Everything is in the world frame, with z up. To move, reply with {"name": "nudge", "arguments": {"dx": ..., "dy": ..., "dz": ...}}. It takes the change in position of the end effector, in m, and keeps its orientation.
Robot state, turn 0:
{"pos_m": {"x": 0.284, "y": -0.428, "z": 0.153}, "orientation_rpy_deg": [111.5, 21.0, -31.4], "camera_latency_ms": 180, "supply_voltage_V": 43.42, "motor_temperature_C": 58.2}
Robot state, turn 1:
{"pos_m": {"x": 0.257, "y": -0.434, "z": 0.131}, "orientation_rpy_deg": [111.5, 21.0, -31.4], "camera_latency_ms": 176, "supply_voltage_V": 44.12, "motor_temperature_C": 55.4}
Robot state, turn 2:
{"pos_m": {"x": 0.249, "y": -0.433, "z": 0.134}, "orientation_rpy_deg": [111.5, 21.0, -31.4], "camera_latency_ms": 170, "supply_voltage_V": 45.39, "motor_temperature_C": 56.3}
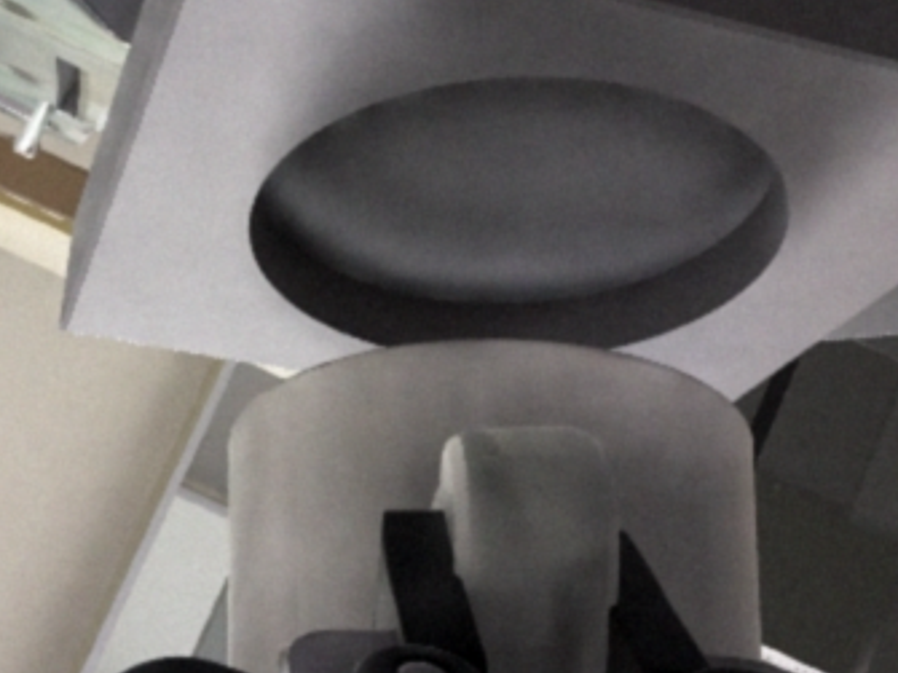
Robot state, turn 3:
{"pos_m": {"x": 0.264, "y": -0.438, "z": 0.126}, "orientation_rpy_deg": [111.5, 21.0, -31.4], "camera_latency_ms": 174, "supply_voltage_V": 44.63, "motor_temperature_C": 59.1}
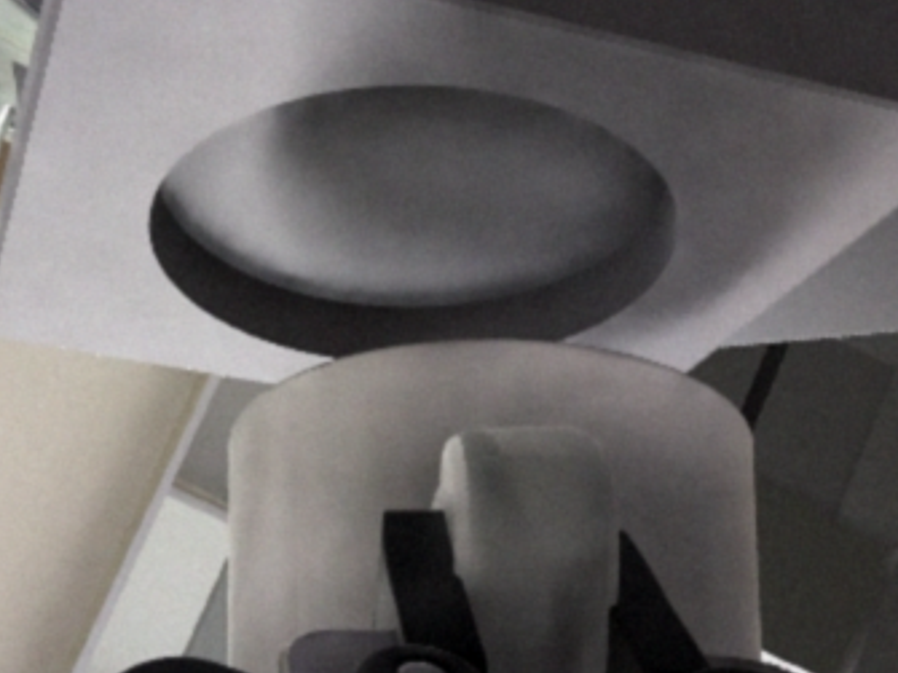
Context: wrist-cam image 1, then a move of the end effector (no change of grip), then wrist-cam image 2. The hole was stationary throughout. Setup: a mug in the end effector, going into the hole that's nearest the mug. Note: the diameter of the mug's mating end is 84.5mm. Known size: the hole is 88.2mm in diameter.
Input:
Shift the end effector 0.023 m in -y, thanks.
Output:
{"name": "nudge", "arguments": {"dx": 0.000, "dy": -0.023, "dz": 0.000}}
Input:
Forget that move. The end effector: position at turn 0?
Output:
{"x": 0.284, "y": -0.428, "z": 0.153}
